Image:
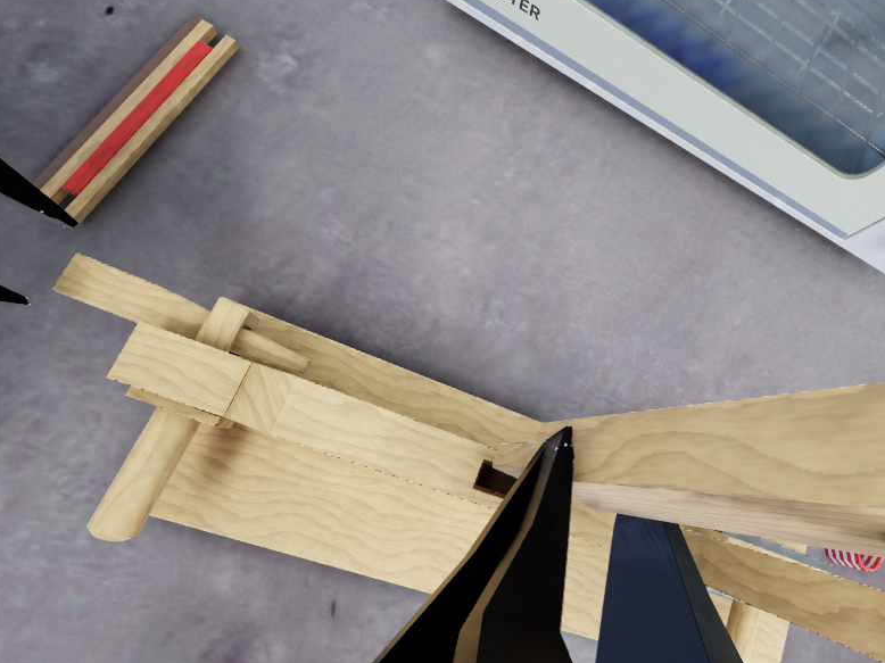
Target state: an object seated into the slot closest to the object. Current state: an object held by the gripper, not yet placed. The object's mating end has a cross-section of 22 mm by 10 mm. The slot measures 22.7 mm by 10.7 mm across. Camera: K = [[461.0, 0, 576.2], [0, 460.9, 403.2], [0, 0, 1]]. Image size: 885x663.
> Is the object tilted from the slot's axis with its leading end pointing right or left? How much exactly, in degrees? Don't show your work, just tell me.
16° left
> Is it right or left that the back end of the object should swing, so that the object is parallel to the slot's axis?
Left
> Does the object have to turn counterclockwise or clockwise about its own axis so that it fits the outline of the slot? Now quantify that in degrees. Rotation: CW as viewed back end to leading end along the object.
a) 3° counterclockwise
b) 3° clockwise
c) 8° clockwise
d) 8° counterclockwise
a
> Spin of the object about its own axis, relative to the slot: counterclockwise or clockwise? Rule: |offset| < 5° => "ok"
ok
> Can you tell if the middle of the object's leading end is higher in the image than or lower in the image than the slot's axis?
Higher
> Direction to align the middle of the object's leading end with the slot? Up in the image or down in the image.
Down
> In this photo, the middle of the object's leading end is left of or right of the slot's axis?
Right
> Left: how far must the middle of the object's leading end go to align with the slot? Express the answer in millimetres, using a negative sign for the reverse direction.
+3.8
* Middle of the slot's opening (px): (506, 483)
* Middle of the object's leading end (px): (519, 465)
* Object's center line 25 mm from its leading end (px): (552, 466)
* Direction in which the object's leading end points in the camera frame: [-0.55, 0.09, 0.83]
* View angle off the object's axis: 26°
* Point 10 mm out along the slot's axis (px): (511, 485)
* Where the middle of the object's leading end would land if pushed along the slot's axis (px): (516, 465)
